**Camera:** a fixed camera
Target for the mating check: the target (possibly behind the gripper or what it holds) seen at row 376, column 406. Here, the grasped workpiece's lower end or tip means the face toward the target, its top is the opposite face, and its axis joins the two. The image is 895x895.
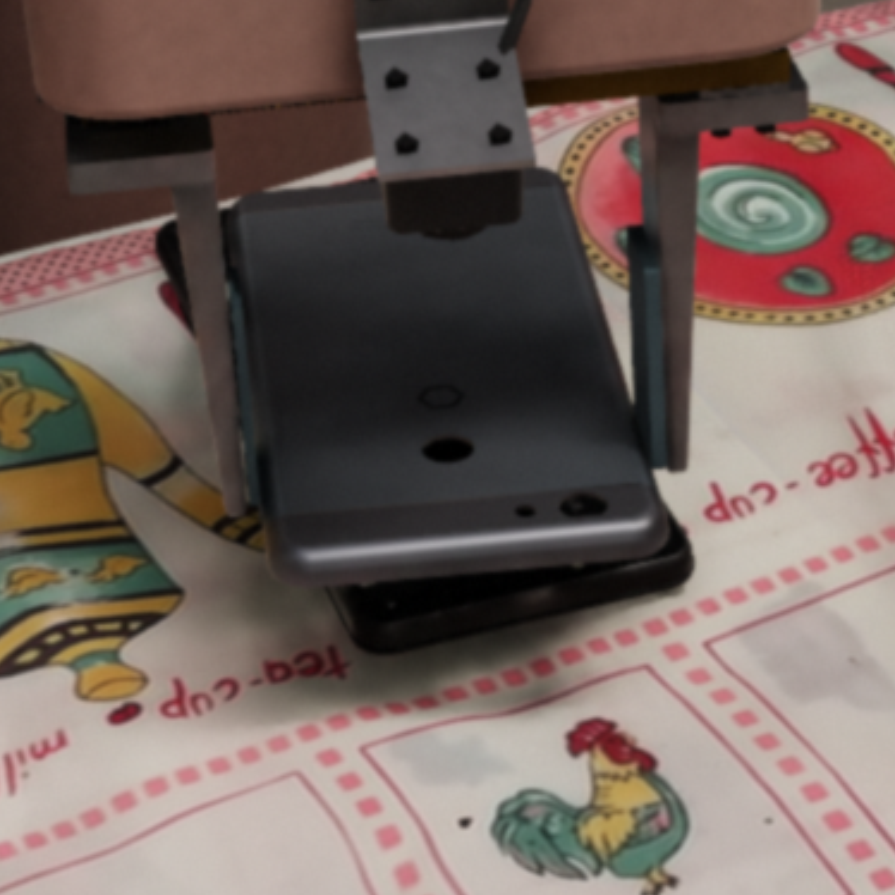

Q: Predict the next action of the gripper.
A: Swing the grasped workpiece's top 3 deg to the right and 8 deg toward the viewer, pivoting on its lower end. Twist it 14 deg anticlockwise, as seen from its top. Shift the grasped workpiece 4.6 mm to the left and 25.7 mm away from the viewer. Then push it straight on.
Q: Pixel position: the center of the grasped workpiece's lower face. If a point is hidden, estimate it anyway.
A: (428, 369)
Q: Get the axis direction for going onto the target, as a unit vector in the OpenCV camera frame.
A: [0.06, 0.79, 0.62]
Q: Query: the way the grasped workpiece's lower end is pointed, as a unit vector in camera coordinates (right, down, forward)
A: [0.10, 0.86, 0.50]
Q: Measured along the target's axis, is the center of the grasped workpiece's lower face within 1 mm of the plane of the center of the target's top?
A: No
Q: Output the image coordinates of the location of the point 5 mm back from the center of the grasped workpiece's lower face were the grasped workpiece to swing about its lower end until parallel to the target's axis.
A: (429, 350)
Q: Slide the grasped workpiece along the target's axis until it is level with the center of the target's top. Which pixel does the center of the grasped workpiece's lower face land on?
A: (427, 453)
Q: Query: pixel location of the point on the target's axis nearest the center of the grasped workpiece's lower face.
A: (407, 293)
